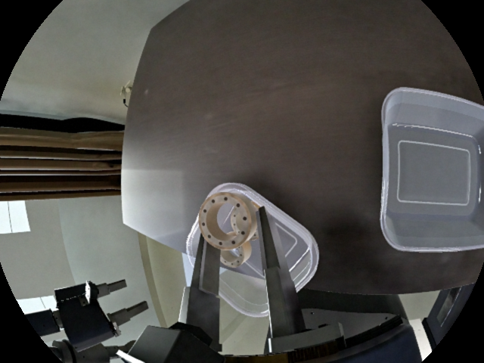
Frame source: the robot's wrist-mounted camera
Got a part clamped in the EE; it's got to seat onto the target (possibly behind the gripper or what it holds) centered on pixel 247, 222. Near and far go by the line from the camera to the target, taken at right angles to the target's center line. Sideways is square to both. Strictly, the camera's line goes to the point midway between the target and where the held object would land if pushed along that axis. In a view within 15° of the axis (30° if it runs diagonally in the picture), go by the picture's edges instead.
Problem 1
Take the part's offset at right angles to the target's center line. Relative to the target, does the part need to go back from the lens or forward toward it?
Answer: Back from the lens, 15.2 mm.

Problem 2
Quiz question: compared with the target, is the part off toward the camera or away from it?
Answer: Toward it

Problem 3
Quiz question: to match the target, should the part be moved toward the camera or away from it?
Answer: Away from it

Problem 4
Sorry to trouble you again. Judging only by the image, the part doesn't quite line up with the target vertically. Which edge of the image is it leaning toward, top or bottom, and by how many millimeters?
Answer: Top, 7.6 mm

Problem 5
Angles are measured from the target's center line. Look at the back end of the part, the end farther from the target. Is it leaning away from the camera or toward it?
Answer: Toward it
